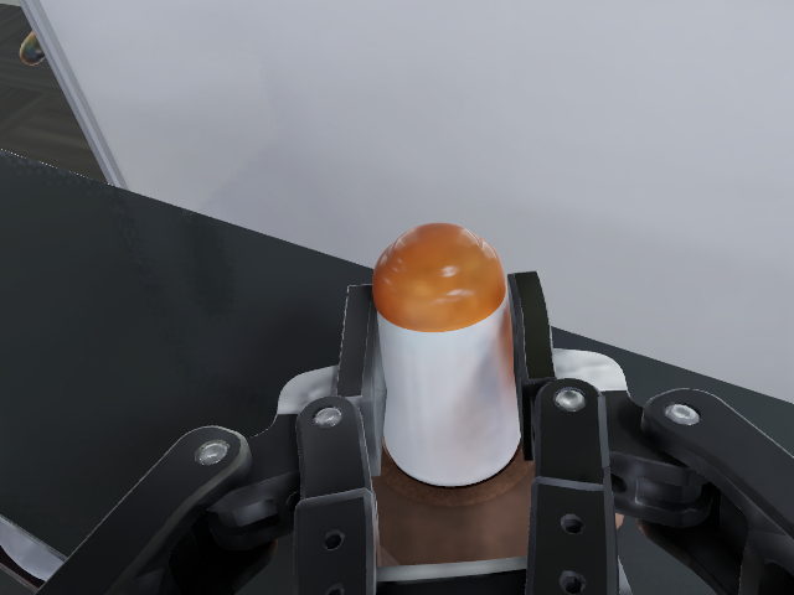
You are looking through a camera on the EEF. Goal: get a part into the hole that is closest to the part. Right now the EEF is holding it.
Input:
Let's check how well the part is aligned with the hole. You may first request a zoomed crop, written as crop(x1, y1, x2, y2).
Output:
crop(240, 125, 710, 595)
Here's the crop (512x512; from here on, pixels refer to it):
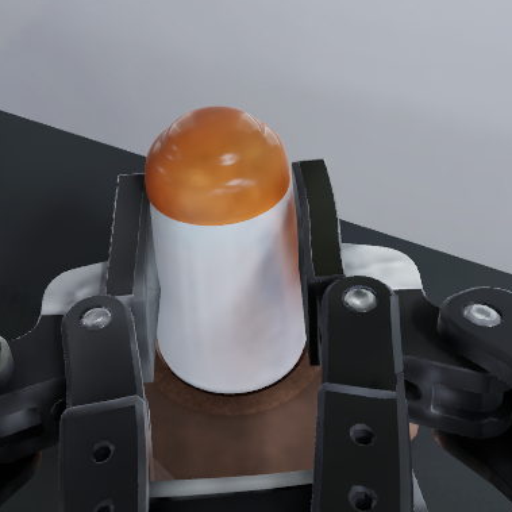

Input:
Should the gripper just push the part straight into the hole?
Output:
No. Swing the part's upper end 10° toward the camera, pivoting on its lower end. Shift the part 7.4 mm away from the camera. Then guide it straight in.
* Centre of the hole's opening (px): (231, 326)
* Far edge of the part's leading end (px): (228, 295)
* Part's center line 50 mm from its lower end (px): (216, 166)
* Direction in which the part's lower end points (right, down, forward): [0.11, 0.80, 0.58]
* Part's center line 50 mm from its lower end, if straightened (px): (220, 194)
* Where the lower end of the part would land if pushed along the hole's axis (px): (233, 352)
